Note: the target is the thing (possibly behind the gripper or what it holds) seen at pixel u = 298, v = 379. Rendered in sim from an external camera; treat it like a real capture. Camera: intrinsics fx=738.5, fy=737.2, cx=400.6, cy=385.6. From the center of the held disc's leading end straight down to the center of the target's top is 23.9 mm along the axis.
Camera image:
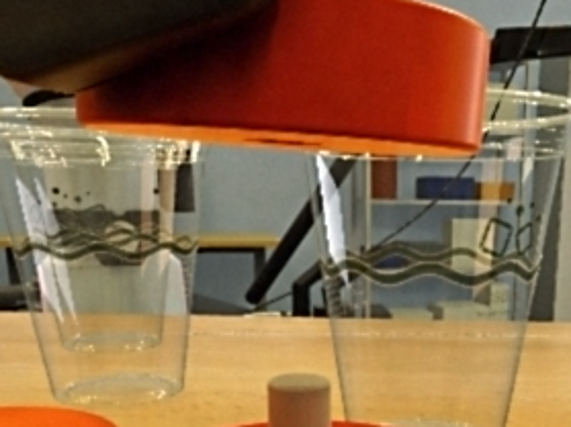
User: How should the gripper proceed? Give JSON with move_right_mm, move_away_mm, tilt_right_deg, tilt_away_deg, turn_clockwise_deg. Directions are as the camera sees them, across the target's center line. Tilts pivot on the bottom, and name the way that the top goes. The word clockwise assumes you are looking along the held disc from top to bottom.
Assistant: {"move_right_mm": 0.7, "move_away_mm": 2.6, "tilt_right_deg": -3, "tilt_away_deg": 1, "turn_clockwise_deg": 0}
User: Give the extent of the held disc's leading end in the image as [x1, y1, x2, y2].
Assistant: [78, 123, 479, 156]
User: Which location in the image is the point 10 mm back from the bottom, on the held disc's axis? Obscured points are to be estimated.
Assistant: (289, 28)
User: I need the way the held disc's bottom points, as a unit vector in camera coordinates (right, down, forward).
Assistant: [-0.06, 0.96, 0.27]
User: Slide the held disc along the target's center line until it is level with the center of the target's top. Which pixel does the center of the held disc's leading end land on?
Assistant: (292, 385)
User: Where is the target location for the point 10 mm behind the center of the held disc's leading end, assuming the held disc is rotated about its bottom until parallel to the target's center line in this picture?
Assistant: (284, 29)
